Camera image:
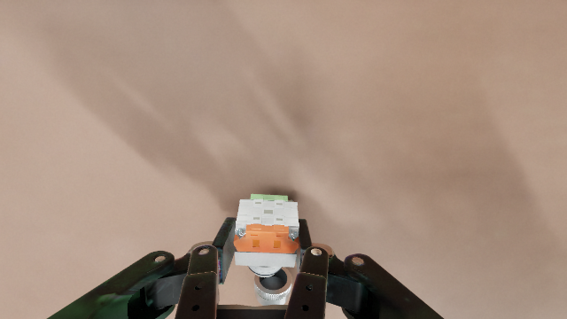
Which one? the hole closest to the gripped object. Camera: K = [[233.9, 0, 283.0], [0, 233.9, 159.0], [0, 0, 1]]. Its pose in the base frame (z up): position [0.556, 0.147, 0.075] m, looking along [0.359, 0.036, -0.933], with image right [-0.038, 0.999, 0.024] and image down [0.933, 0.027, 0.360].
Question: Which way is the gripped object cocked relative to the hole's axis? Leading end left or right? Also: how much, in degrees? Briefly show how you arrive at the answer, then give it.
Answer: Leading end at [265, 263]
50 mm back along its center line: [268, 217]
If it were straight, that would be at [267, 203]
The difference has a component of 1.5 px right
At about 1.62 px/mm, that's 1.5 / 1.62 = 0.9 mm
Its back end leans asin(0.9 / 50) = 1° that way, so its leading end points left
=> left, 1°
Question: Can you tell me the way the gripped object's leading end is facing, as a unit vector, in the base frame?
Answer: [0.97, -0.04, -0.26]
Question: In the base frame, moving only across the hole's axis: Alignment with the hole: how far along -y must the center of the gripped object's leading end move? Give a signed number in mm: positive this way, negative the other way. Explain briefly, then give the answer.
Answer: Move right ≈ 6.6 mm, along [0.02, 1.00, 0.01]
Move to the far side ≈ 2.2 mm, along [0.00, 0.01, -1.00]
y: 6.6 × 1.0 + 2.2 × 0.01 = 6.6 mm
=> -6.6
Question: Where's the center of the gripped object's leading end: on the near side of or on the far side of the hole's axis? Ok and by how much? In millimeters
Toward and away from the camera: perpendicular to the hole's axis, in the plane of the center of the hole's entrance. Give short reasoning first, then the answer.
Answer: Leading end at [265, 263], hole at [273, 277]
Gap along the axis ≈ 15.9 mm
Pushed straight in, it lands at [264, 279]
Its miss has a component of 2.5 px to the near side
Scale that way ≈ 1.12 px/mm
Offset = 2.5 / 1.12 = 2.2 mm
=> near side, 2.2 mm
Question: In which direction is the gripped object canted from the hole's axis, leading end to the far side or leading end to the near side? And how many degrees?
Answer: far side, 15°
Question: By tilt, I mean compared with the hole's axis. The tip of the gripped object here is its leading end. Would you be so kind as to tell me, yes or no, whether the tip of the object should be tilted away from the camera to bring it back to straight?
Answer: No
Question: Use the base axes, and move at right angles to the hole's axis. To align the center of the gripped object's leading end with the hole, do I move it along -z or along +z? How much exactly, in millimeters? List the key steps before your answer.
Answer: Move right ≈ 6.6 mm, along [0.02, 1.00, 0.01]
Move to the far side ≈ 2.2 mm, along [0.00, 0.01, -1.00]
z: 6.6 × 0.01 + 2.2 × -1.0 = -2.1 mm
=> -z, 2.1 mm
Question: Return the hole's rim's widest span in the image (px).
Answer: 28 px
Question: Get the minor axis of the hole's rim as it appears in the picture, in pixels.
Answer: 23 px
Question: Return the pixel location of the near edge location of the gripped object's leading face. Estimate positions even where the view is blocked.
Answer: [263, 277]
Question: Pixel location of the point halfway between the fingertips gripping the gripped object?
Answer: [267, 232]
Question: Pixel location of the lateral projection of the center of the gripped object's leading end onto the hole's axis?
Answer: [274, 261]
